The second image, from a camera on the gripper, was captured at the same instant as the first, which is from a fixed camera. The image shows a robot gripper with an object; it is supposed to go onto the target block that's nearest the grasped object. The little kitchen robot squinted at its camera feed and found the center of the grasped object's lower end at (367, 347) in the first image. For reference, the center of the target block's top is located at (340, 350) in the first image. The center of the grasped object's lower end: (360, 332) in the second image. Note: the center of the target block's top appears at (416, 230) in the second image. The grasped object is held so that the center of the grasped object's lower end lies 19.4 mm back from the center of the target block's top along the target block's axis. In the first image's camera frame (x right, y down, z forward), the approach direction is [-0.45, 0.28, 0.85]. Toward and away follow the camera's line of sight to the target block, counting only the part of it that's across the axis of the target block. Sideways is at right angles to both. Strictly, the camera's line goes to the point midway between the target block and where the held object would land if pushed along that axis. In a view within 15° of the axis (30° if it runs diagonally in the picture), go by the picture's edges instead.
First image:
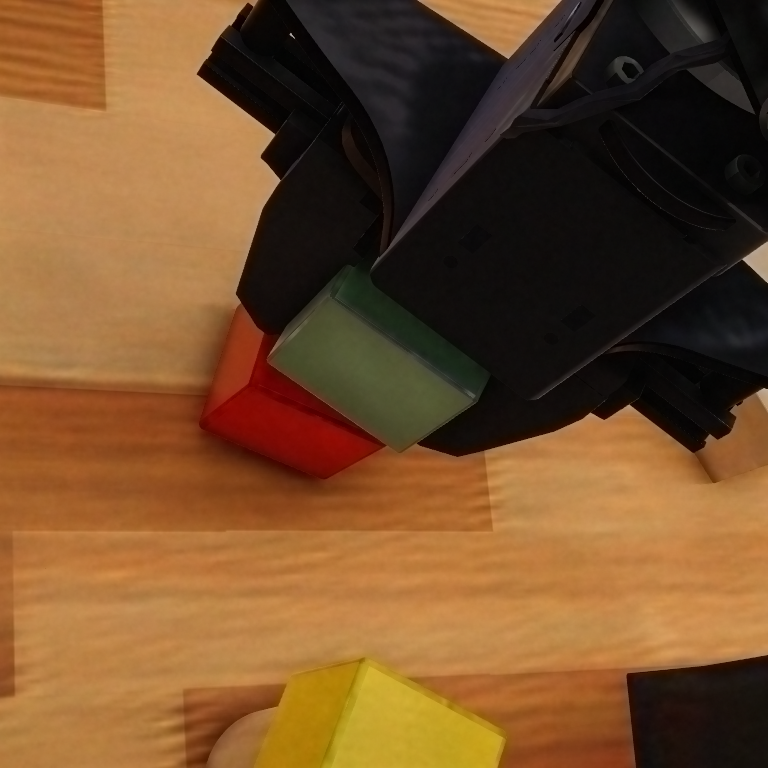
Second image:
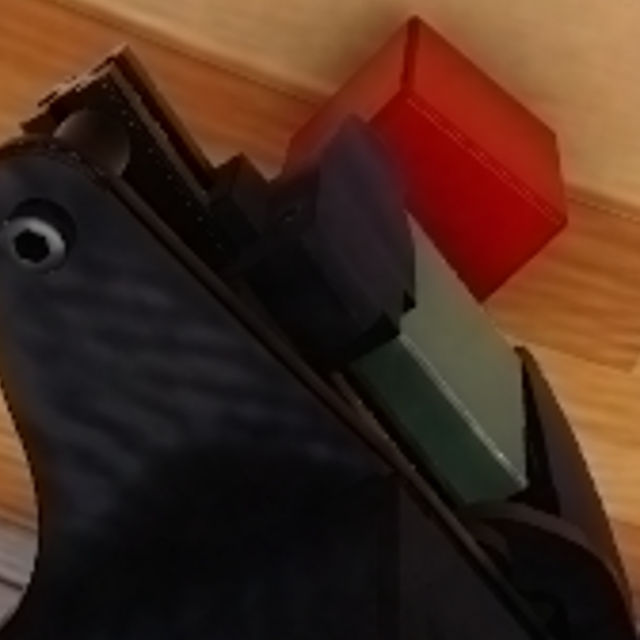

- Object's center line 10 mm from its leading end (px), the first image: (391, 326)
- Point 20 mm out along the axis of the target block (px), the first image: (387, 316)
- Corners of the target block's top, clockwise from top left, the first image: (291, 253), (423, 315), (390, 447), (249, 387)
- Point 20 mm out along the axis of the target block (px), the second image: (410, 309)
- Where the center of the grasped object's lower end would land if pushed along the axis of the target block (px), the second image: (370, 254)
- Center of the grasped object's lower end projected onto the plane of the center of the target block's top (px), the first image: (322, 378)
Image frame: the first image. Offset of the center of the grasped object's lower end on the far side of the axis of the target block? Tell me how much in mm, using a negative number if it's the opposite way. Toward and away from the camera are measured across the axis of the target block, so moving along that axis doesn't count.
-6.9
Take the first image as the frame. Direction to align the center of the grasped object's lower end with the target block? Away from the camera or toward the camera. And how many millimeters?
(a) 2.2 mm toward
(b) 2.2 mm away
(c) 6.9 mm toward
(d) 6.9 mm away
d
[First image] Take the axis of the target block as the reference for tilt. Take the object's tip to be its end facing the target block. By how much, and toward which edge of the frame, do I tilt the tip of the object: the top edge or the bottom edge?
4° toward the top edge
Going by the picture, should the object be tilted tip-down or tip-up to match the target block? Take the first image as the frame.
tip-up
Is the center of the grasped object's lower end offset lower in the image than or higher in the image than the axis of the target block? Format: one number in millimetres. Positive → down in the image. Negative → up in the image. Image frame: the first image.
2.5
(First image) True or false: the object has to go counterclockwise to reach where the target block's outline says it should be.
True.
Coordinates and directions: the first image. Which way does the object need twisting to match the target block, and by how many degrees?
Counterclockwise, 14°
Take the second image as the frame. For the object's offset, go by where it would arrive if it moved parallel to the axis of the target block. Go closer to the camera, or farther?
Closer.
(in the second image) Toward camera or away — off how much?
4.5 mm away from the camera.
